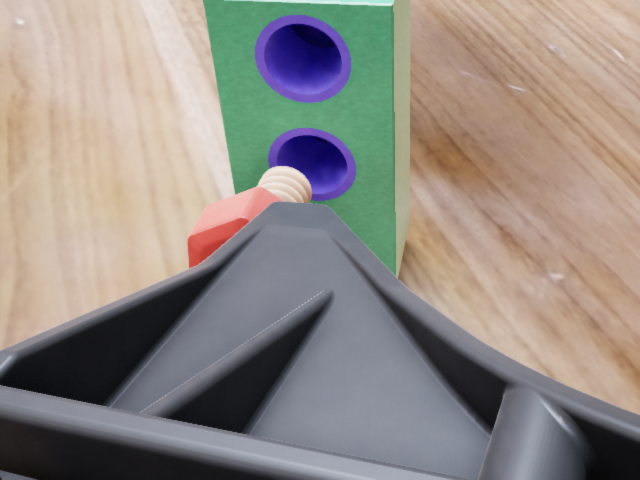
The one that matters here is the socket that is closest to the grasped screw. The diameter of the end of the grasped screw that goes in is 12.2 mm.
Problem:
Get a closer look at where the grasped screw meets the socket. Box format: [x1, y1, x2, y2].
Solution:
[220, 80, 410, 270]
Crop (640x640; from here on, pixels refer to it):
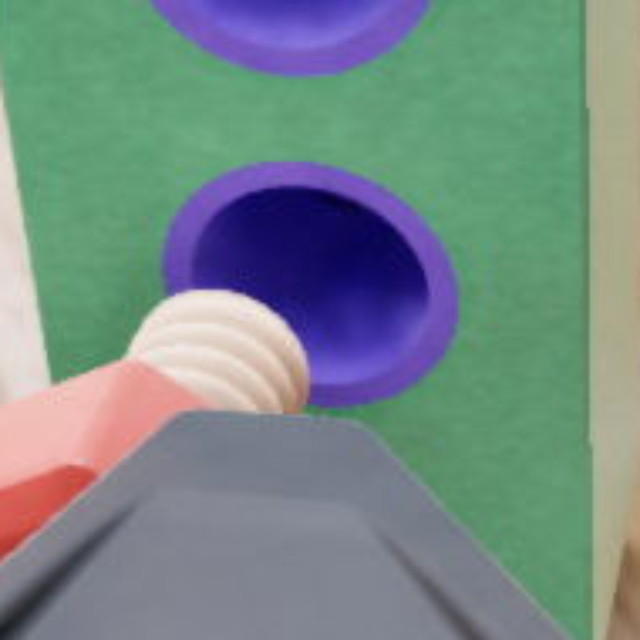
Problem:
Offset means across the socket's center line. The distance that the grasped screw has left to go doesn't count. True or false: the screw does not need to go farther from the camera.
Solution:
True
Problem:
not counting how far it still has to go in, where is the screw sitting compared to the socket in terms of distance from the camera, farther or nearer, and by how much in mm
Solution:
farther, 2.9 mm
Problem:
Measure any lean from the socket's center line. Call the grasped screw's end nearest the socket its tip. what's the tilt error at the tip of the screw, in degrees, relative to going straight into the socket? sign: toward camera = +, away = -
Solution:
-7°
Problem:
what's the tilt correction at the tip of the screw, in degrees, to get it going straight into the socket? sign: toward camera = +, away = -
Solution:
+7°
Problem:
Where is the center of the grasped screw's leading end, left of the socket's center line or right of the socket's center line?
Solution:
Left
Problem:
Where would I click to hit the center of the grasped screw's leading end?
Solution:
(224, 362)
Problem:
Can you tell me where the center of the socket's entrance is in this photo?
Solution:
(309, 287)
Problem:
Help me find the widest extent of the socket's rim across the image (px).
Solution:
245 px
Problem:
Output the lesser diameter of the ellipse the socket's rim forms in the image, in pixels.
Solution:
190 px
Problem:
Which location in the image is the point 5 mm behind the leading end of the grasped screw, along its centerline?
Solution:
(206, 400)
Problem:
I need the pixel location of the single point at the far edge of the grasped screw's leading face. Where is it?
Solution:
(198, 431)
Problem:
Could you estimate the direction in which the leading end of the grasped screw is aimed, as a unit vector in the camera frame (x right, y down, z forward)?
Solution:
[0.22, -0.55, 0.81]
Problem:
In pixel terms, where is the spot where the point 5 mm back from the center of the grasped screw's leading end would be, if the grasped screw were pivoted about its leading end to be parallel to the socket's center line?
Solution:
(207, 408)
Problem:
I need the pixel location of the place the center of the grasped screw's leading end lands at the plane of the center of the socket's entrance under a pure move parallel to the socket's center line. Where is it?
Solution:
(249, 299)
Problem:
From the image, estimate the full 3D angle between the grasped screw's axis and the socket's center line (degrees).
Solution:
8°
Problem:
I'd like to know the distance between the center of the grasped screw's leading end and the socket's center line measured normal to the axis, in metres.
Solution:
0.0046 m
